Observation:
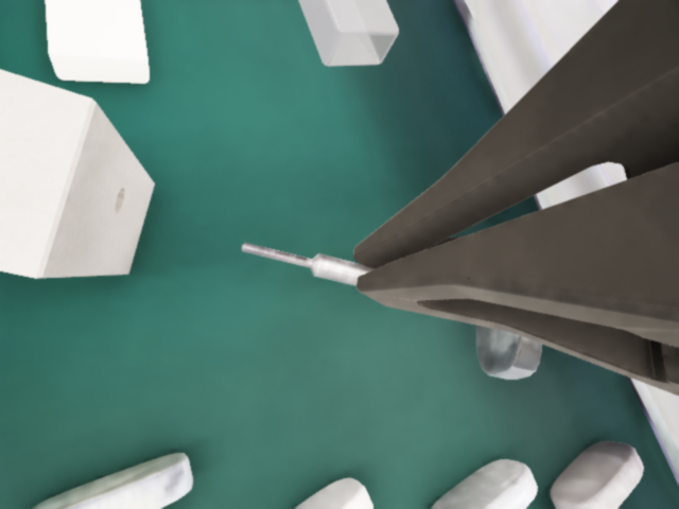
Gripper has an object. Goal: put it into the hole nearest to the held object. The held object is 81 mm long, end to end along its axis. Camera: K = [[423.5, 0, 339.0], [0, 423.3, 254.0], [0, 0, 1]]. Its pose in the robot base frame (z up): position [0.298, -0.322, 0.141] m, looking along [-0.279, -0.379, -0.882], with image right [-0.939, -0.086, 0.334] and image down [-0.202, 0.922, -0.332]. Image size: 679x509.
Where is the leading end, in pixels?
[242, 246]

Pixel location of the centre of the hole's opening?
[119, 200]

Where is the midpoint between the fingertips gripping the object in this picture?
[367, 277]

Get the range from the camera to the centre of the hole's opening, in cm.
11.3 cm

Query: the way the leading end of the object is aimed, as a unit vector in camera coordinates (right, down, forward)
[-0.94, -0.24, -0.24]

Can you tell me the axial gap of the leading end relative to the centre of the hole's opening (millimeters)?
30 mm

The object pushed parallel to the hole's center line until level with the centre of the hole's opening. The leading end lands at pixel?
[112, 213]

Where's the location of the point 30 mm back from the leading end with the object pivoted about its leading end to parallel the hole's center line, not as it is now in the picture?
[354, 275]

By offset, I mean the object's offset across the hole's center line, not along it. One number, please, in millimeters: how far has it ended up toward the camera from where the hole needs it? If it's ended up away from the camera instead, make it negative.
+4 mm

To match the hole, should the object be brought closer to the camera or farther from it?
Farther

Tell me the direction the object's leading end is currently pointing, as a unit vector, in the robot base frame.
[1.00, -0.05, -0.02]

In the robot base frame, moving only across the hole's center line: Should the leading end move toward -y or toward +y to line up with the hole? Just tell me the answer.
-y

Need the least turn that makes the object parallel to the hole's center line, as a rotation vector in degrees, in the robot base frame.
[0, -1, 0]

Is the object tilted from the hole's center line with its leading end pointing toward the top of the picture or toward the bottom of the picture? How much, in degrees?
Down, 0.5°

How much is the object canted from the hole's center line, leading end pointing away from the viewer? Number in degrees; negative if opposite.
1.1

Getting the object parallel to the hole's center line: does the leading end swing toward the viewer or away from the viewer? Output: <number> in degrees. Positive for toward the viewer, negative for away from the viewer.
1.1
